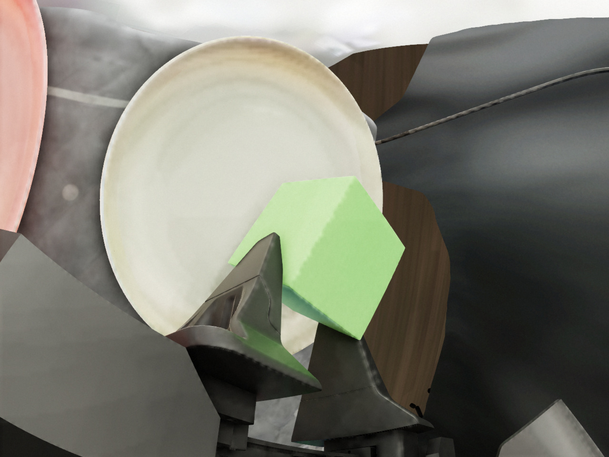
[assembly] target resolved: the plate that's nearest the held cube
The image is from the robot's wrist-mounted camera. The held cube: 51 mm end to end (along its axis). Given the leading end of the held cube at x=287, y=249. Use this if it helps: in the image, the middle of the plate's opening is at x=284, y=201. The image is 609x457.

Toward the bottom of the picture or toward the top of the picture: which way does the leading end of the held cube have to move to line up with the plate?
up
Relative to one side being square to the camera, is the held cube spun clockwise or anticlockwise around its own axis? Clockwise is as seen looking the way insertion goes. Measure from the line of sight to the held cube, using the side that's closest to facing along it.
clockwise
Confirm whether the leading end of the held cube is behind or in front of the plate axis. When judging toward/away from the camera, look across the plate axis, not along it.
in front
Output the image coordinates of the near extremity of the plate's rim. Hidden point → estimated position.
x=106, y=172
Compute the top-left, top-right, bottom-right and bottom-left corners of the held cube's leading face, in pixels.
x=282, y=182, x=334, y=238, x=292, y=310, x=226, y=262
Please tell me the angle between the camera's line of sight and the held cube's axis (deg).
36°
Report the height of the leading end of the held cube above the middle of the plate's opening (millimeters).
13.3 mm
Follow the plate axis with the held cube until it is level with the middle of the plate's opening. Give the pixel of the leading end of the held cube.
x=272, y=246
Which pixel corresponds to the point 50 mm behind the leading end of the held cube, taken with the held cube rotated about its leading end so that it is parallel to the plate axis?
x=363, y=265
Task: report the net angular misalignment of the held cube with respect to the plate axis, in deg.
3°
